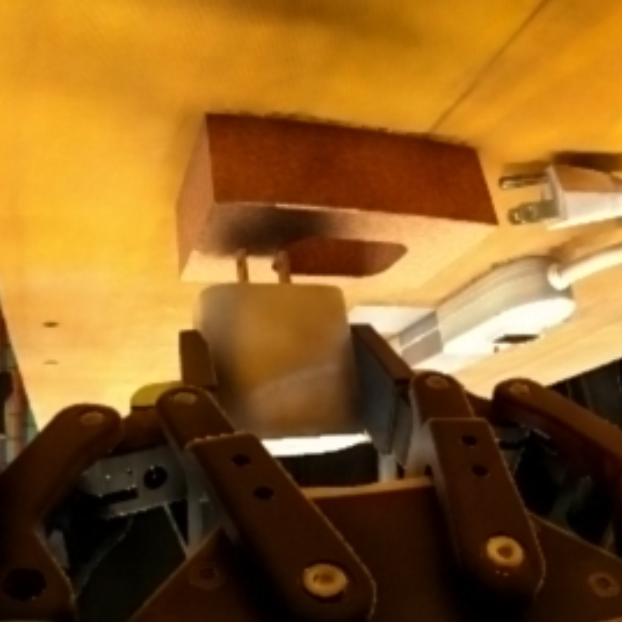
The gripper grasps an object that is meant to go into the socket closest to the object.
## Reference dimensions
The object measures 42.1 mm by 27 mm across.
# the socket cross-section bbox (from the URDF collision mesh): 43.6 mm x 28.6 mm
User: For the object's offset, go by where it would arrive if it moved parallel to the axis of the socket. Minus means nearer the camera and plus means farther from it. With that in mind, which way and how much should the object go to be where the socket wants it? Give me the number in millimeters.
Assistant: +21.5 mm
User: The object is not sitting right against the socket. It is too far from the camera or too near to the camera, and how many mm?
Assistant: Too near to the camera, by 21.5 mm.
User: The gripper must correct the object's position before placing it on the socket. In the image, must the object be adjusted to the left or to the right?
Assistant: To the right
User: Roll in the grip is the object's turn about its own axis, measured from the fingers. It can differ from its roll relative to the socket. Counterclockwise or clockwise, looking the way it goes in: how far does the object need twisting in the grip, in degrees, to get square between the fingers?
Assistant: counterclockwise, 10 degrees
